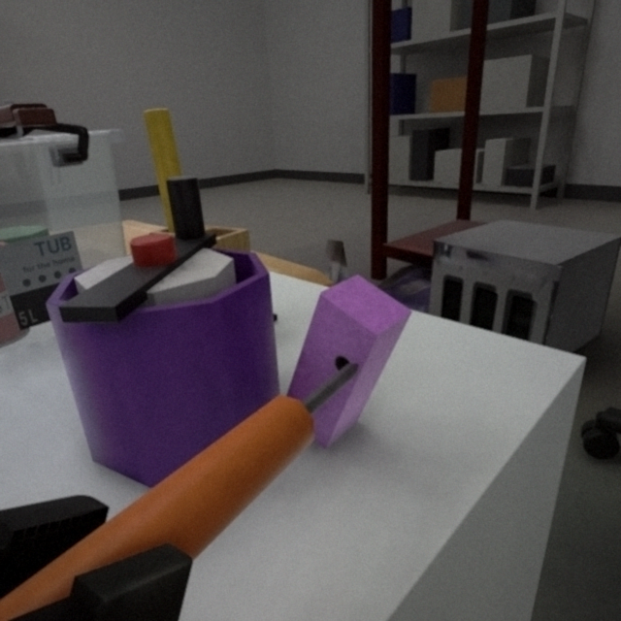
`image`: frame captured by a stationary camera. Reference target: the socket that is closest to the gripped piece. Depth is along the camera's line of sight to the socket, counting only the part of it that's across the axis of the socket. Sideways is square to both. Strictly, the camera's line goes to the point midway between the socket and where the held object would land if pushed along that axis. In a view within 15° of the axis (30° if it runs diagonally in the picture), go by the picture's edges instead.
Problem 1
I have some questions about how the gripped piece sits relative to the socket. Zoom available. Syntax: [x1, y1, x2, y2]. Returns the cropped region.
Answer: [310, 310, 440, 440]
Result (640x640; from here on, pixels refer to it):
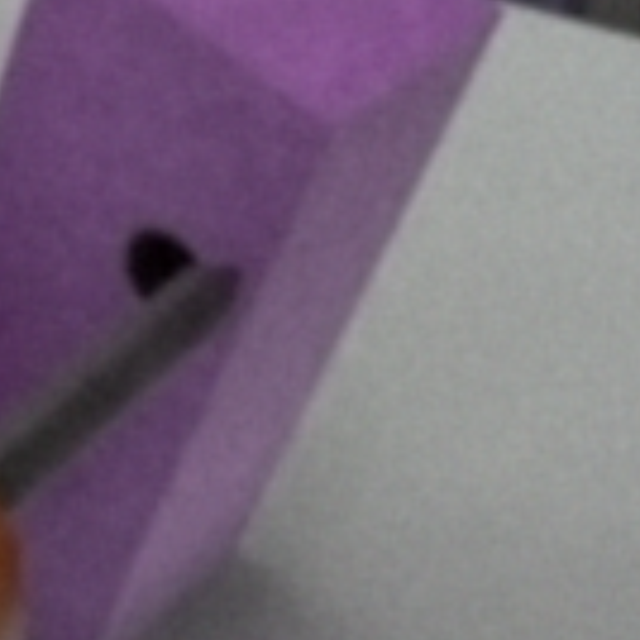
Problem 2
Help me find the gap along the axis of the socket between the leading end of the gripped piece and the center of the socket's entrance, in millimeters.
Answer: 1.6 mm
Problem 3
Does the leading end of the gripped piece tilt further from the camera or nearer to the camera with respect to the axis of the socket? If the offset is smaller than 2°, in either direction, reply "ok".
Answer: further
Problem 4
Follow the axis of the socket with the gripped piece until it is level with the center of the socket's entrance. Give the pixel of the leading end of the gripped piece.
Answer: [245, 264]
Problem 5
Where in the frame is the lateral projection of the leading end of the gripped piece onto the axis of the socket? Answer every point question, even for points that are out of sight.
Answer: [153, 283]
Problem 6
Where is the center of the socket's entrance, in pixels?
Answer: [165, 274]
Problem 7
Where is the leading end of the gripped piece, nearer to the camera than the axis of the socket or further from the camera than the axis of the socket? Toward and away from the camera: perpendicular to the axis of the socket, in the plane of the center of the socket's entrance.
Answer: nearer
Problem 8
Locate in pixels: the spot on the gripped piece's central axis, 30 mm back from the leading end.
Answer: [38, 439]
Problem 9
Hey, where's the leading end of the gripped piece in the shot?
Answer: [233, 272]
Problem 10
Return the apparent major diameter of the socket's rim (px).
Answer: 95 px
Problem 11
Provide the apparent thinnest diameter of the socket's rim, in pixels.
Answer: 65 px
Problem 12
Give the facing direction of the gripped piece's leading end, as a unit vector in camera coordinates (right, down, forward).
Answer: [0.50, -0.26, 0.82]
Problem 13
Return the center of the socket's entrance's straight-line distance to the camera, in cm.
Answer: 17.5 cm
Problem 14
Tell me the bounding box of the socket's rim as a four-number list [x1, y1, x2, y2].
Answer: [127, 231, 203, 317]
